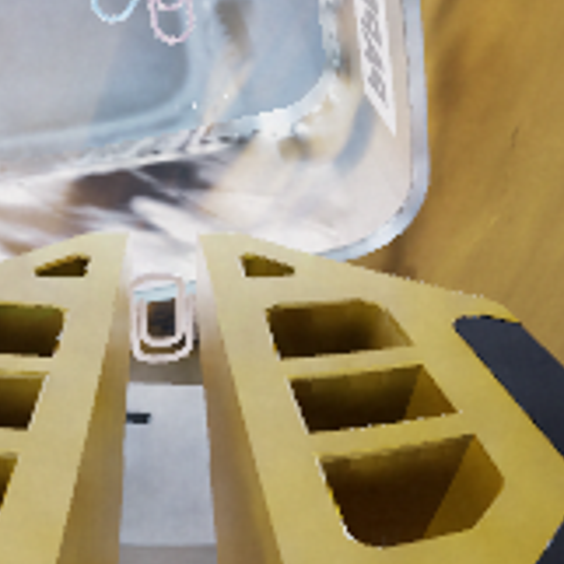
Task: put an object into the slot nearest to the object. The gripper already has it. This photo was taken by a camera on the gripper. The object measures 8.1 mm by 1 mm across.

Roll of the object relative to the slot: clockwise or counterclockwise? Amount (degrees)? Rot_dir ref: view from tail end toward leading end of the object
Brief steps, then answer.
Across its leading end, its midline runs from [141, 361] to [184, 357]
Matched to the slot, that would run from [141, 359] to [184, 359]
So it's rolled about 6° counterclockwise
=> 6° counterclockwise
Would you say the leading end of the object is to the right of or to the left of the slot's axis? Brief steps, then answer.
Leading end at [163, 359], slot at [125, 417]
Gap along the axis ≈ 32.7 mm
Pushed straight in, it lands at [141, 430]
Its miss has a component of 19.1 px right
Scale that way ≈ 5.87 px/mm
Offset = 19.1 / 5.87 = 3.3 mm
=> Right
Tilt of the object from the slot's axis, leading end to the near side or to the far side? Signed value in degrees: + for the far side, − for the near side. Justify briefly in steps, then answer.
Leading end at [163, 359]
20 mm back along its center line: [161, 304]
If it were straight, that would be at [181, 295]
The difference has a component of 12.9 px to the near side
At about 7.01 px/mm, that's 12.9 / 7.01 = 1.8 mm
Its tail end leans asin(1.8 / 20) = 5° that way, so its leading end points to the far side
=> 5
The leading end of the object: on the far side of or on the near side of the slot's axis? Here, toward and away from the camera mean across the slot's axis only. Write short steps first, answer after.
Leading end at [163, 359], slot at [125, 417]
Gap along the axis ≈ 32.7 mm
Pushed straight in, it lands at [141, 430]
Its miss has a component of 9.6 px to the near side
Scale that way ≈ 5.1 px/mm
Offset = 9.6 / 5.1 = 1.9 mm
=> Near side
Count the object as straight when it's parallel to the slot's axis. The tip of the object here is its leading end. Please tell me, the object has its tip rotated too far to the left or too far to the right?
Too far to the right.
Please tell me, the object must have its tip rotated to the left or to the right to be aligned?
To the left.
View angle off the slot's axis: 20°
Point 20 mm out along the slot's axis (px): [135, 375]
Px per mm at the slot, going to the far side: 5.1
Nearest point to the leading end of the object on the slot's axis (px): [143, 343]
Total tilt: 8°
